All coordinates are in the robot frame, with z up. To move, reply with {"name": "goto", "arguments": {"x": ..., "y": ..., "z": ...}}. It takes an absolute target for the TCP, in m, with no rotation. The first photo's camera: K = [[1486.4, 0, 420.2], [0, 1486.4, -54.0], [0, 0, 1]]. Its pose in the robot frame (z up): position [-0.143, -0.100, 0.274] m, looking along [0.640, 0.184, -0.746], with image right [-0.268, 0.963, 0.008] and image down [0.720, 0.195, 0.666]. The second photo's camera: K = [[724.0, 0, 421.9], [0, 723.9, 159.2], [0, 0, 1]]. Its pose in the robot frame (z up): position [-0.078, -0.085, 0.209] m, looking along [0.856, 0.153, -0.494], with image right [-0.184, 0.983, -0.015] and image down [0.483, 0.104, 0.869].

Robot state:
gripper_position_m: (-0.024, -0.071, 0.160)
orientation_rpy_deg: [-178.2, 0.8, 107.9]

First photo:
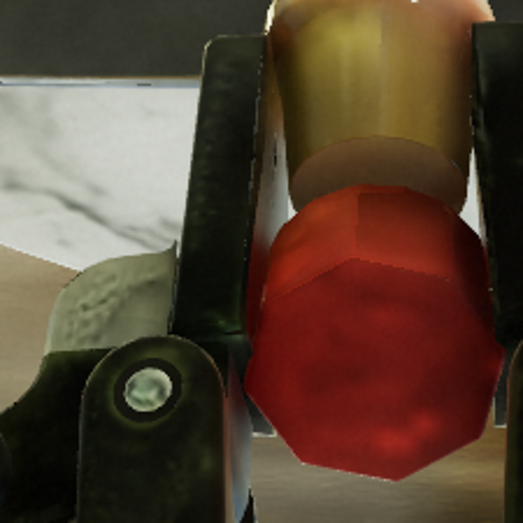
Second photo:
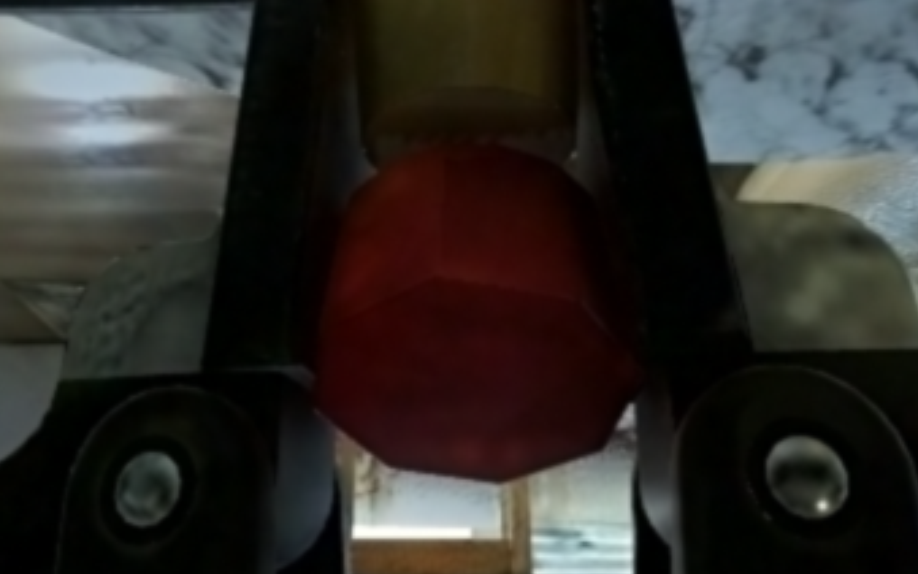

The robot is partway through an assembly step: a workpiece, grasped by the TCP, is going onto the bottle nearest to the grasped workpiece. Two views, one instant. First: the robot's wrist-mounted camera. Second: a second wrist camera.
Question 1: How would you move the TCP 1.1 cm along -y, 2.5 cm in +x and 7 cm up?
{"name": "goto", "arguments": {"x": 0.001, "y": -0.082, "z": 0.230}}

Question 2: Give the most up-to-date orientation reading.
[-178.2, 0.8, 107.9]
